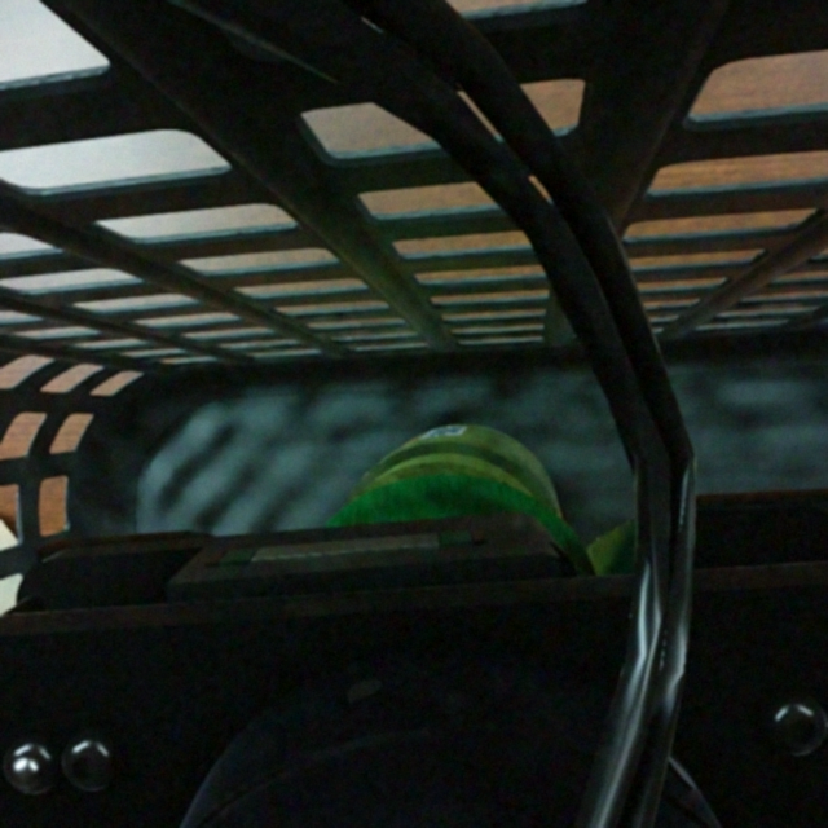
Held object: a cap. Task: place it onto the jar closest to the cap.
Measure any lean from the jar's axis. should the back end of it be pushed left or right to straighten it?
left
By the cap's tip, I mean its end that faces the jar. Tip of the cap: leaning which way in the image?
Left
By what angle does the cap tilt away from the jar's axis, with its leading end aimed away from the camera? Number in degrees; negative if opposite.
-14
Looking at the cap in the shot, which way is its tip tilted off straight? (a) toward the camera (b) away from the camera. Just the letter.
a
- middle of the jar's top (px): (439, 579)
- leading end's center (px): (445, 612)
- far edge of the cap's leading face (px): (397, 724)
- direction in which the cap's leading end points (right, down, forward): [0.02, -0.35, 0.94]
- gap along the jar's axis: 23.5 mm
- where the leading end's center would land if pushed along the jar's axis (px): (455, 580)
